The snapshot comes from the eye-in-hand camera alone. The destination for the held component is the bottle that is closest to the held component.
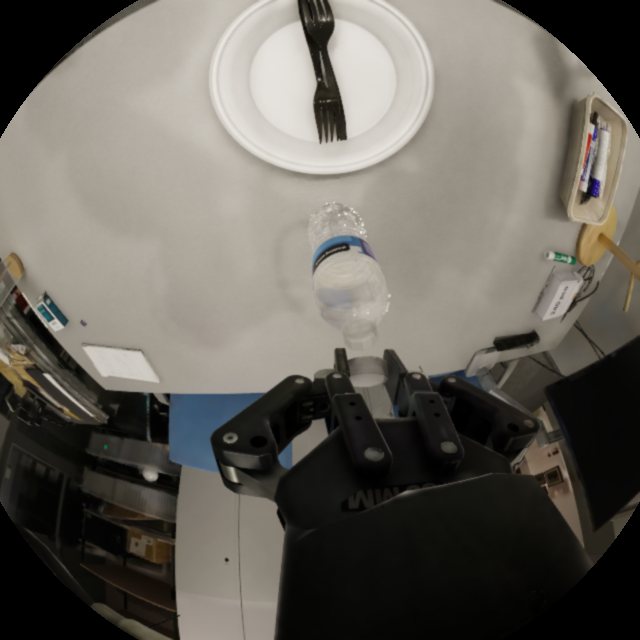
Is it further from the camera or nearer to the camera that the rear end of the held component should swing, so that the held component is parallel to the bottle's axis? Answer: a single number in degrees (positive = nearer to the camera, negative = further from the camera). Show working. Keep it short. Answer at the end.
If it were straight, the held component would be seen about 57° from end-on
It's seen about 69° from end-on
Its rear end leans 69 - 57 = 12° further from the camera, so its leading end points nearer to the camera
Final answer: 12

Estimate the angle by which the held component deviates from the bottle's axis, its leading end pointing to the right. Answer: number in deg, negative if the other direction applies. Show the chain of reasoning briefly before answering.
Leading end at [364, 364]
10 mm back along its center line: [365, 378]
If it were straight, that would be at [367, 376]
The difference has a component of 2.2 px to the left
At about 1.56 px/mm, that's 2.2 / 1.56 = 1.4 mm
Its rear end leans asin(1.4 / 10) = 8° that way, so its leading end points to the right
Final answer: 8

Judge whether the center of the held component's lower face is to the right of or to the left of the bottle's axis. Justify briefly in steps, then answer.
Leading end at [364, 364], bottle at [361, 340]
Gap along the axis ≈ 17.0 mm
Pushed straight on, it lands at [360, 344]
Its miss has a component of 1.8 px to the left
Scale that way ≈ 1.44 px/mm
Offset = 1.8 / 1.44 = 1.2 mm
Final answer: Left

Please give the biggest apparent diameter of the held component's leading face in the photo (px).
45

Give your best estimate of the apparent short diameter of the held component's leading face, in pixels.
16

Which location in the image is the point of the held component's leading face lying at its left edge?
[342, 365]

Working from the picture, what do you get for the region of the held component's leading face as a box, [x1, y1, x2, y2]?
[342, 355, 387, 371]

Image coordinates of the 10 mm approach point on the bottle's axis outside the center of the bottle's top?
[364, 352]
